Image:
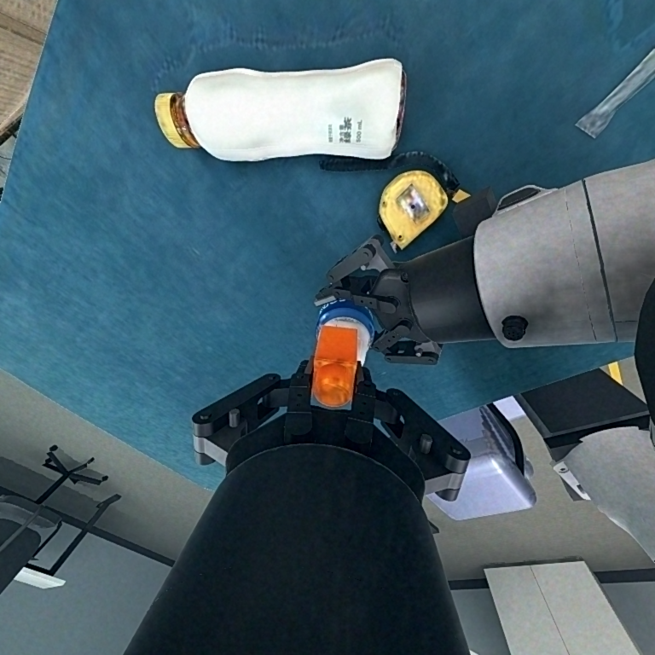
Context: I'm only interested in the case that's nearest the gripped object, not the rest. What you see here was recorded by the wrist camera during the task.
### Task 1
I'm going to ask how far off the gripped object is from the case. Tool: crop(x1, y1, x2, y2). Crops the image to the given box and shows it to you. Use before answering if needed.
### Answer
crop(270, 320, 390, 440)
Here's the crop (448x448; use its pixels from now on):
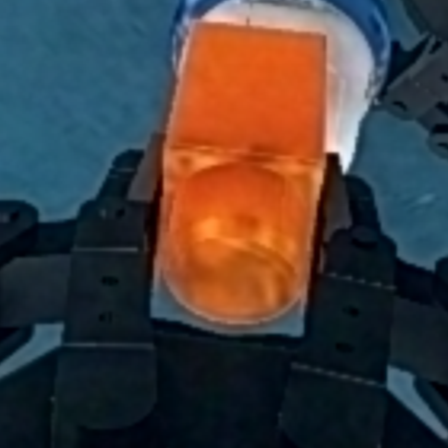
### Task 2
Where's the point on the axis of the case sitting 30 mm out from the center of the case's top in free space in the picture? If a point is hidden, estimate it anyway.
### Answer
x=262, y=205
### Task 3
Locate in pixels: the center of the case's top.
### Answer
x=271, y=123
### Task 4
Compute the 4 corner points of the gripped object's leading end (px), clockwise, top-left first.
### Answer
x=192, y=17, x=326, y=32, x=293, y=222, x=181, y=209
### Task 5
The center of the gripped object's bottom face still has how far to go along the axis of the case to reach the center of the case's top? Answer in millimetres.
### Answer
9.4 mm
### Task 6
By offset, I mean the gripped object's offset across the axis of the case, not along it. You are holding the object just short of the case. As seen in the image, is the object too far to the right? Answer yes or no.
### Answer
No
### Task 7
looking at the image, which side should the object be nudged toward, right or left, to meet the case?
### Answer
right
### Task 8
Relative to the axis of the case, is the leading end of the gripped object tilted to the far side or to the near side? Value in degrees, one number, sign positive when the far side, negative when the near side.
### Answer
-4
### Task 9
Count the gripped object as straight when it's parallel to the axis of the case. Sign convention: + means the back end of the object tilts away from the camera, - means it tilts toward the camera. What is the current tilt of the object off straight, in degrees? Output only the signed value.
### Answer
+4
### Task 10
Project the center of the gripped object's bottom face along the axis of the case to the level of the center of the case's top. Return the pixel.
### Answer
x=250, y=105
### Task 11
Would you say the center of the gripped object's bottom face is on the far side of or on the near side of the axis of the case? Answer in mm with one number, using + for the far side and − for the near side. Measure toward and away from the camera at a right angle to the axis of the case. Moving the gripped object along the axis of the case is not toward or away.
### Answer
-4.8
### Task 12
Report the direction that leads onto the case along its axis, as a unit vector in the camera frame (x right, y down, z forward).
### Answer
[0.12, -0.51, 0.85]
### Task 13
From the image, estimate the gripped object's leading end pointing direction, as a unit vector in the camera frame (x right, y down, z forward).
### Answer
[0.11, -0.57, 0.81]
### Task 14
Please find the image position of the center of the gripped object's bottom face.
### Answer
x=247, y=128
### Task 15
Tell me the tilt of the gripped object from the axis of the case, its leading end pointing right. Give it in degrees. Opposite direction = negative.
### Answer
-1
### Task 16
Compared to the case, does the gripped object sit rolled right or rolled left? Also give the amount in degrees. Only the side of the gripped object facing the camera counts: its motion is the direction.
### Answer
0 degrees
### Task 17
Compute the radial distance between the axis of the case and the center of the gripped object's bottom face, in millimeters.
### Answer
7.4 mm
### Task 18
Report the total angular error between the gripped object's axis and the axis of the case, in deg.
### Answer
4 degrees
